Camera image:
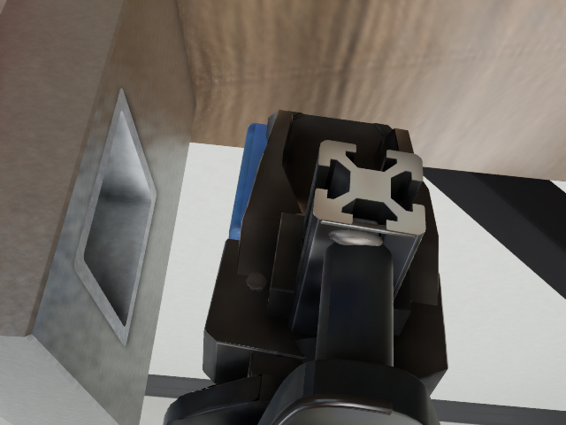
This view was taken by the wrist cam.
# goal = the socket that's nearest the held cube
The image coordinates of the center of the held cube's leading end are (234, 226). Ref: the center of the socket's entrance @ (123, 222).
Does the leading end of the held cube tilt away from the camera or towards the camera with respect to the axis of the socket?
Towards

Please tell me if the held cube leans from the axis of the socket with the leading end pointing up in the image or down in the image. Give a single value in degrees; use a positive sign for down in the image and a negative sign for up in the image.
-5

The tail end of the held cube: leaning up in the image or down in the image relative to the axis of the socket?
Down

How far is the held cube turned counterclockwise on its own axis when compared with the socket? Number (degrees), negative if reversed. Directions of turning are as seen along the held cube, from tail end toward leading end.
-16
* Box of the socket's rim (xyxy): [82, 108, 152, 328]
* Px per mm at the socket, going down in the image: 5.2
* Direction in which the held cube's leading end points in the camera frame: [-0.99, -0.13, -0.04]
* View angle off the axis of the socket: 73°
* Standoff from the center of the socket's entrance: 21.5 mm
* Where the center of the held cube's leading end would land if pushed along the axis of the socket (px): (123, 221)
